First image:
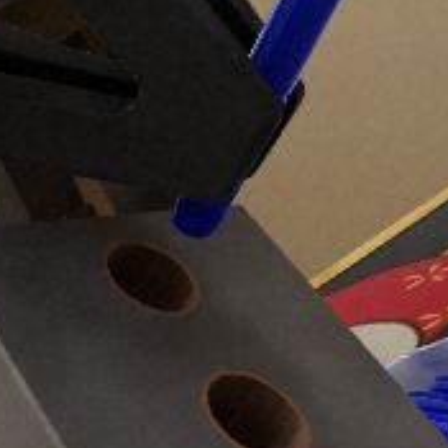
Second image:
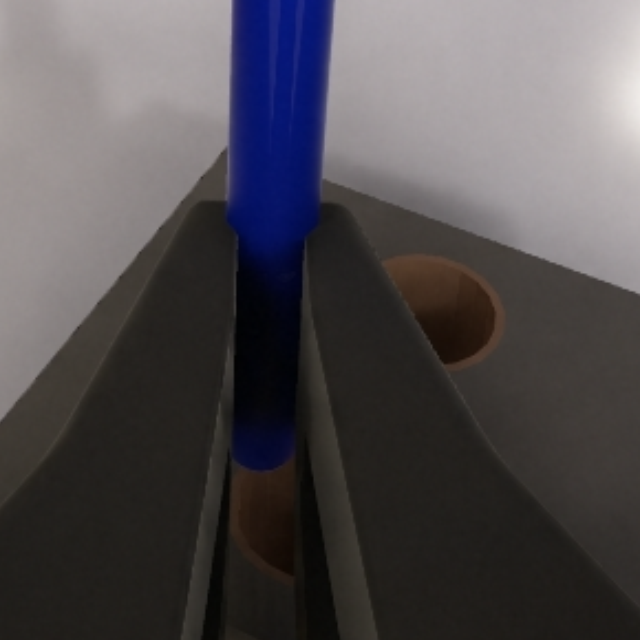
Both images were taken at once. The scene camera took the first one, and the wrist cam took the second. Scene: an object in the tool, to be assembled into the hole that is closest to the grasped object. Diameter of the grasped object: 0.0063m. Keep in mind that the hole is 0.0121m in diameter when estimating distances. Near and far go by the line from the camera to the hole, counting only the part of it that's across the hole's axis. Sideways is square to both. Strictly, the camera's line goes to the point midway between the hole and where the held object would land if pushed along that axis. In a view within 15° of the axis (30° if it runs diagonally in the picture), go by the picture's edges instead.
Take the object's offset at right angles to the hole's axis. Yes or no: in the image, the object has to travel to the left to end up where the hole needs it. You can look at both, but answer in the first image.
Yes

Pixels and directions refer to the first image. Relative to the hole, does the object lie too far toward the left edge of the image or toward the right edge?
It lies too far toward the right edge.

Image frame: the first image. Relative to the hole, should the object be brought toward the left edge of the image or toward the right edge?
It should be brought toward the left edge.

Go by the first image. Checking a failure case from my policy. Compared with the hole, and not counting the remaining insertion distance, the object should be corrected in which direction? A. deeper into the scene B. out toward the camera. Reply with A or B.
B

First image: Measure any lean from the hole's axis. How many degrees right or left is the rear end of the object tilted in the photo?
4° left.
